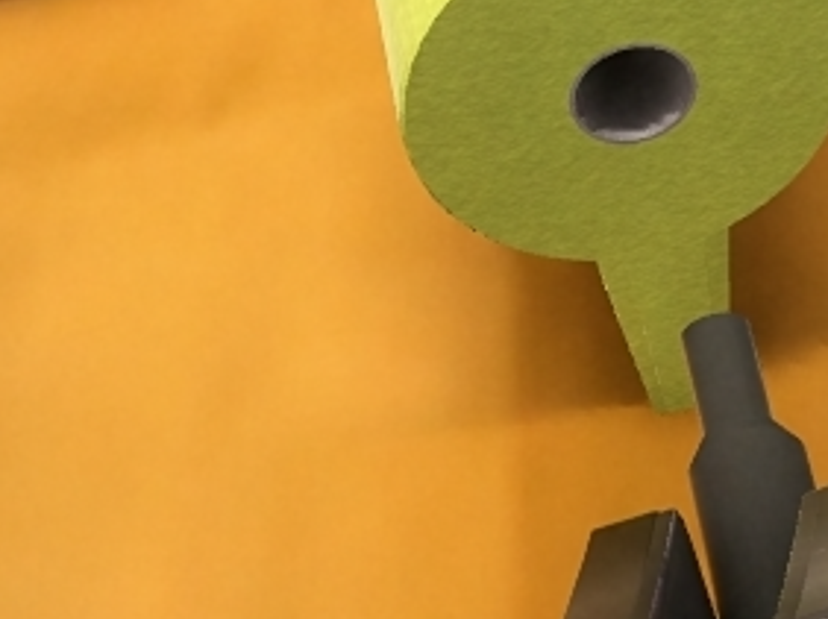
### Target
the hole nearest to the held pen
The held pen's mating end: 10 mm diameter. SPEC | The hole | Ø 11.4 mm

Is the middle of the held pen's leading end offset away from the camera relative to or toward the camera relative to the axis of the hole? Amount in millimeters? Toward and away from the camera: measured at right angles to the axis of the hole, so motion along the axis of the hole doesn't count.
3 mm away
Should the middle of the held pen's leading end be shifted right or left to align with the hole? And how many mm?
0 mm
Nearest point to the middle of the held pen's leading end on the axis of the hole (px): (704, 313)
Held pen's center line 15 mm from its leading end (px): (751, 484)
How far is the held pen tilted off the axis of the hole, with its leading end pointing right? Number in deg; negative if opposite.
4
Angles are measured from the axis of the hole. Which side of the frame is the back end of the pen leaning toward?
Left
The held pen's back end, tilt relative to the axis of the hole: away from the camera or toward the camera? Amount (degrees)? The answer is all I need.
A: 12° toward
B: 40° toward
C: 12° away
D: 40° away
C
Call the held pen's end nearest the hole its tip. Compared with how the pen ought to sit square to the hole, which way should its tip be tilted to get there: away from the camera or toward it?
Away from the camera
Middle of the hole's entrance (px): (633, 94)
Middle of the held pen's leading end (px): (715, 331)
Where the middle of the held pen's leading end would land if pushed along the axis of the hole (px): (643, 112)
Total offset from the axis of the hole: 3 mm
